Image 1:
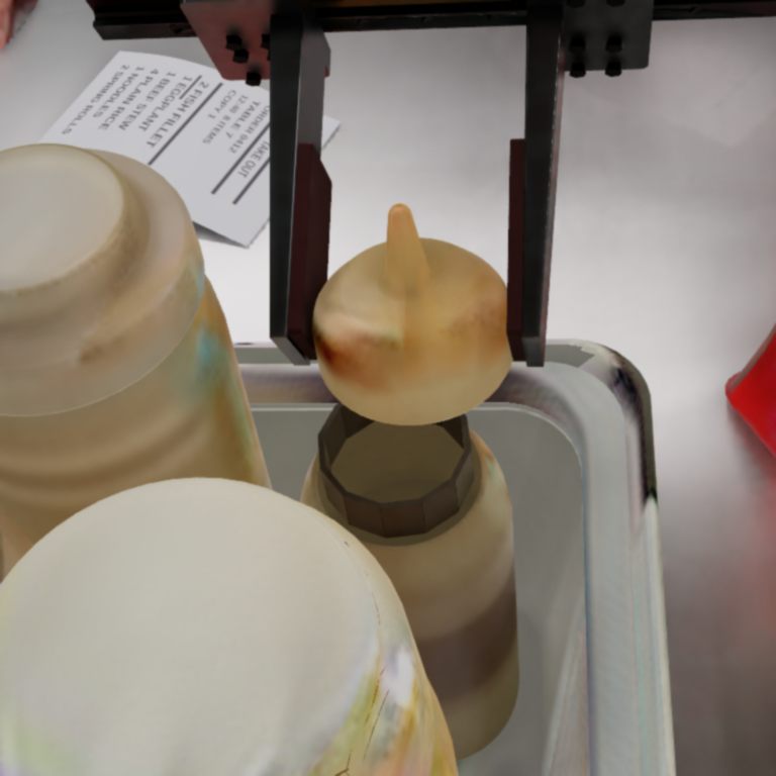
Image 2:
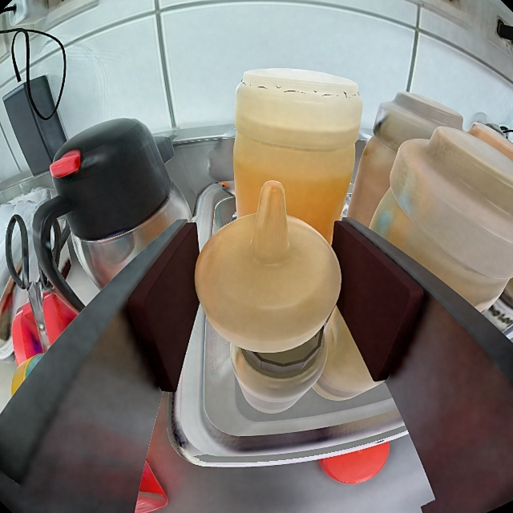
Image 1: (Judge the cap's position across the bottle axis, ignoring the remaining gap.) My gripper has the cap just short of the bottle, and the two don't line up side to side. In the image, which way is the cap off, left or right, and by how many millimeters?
Right, 7.7 mm

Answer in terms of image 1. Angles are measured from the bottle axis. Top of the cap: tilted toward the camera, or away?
Away

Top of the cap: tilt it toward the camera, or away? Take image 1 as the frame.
Toward
